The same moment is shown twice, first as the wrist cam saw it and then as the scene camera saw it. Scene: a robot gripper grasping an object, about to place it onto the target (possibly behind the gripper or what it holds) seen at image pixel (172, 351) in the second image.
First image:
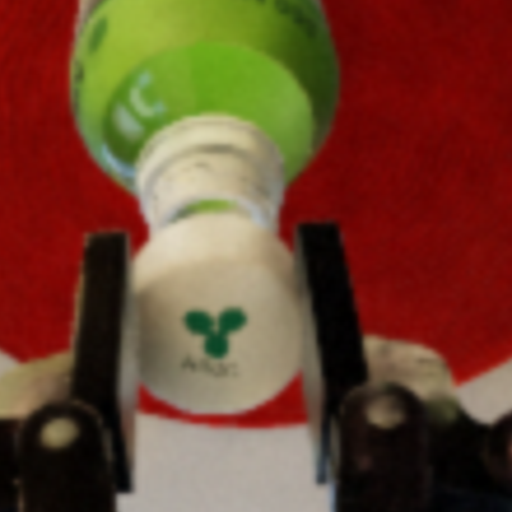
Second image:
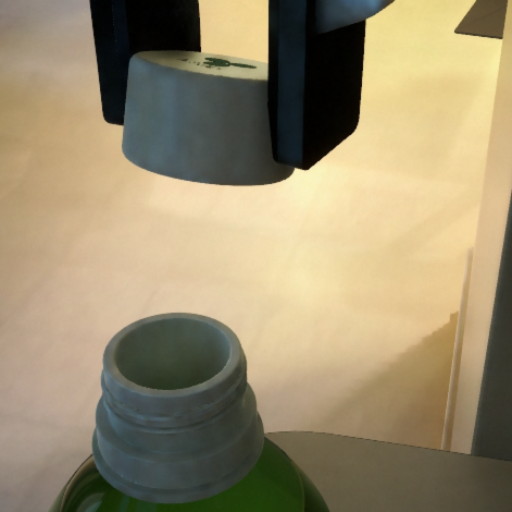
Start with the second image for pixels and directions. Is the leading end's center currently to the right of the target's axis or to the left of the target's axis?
Right
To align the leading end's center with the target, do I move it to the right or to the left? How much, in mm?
8.0 mm left
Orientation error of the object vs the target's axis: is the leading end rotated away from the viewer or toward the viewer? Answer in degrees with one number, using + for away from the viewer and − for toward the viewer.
-13
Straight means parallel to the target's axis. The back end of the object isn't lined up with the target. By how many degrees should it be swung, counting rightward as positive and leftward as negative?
-9°
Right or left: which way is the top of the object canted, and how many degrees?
Right, 9 degrees
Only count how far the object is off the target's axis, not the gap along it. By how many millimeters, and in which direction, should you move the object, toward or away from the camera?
12.3 mm toward the camera
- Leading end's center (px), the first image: [214, 290]
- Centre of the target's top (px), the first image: [213, 240]
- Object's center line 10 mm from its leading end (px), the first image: [215, 318]
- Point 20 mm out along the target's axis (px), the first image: [217, 308]
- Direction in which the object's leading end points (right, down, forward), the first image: [0.04, -0.33, 0.94]
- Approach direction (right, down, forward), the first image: [0.02, -0.57, 0.82]
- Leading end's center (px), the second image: [208, 164]
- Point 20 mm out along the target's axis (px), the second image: [166, 257]
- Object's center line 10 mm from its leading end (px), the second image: [214, 107]
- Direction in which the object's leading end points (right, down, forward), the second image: [-0.14, 0.94, 0.31]
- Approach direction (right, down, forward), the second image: [-0.02, 0.84, 0.54]
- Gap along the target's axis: 30.9 mm
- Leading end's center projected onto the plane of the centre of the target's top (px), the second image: [214, 309]
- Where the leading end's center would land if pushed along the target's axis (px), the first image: [208, 182]
